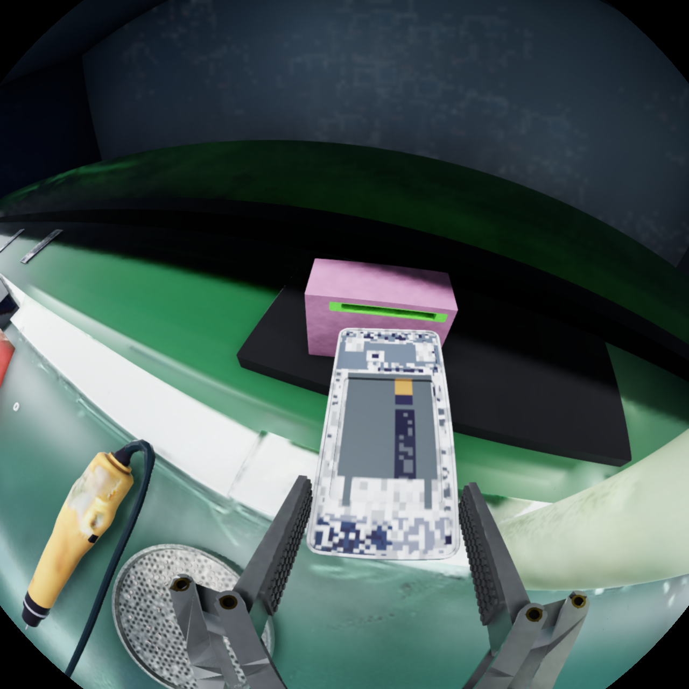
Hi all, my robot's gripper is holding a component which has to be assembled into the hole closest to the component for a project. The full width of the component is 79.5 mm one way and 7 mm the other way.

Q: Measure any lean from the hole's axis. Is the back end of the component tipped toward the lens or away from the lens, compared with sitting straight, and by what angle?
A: Toward the lens, 4°

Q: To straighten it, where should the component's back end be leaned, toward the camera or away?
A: It should be leaned away from the camera.

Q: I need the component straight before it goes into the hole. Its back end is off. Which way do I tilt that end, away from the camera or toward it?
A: Away from the camera.

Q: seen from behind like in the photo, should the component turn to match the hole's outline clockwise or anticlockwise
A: clockwise

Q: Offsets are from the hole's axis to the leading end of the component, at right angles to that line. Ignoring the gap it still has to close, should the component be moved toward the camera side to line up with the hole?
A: Yes
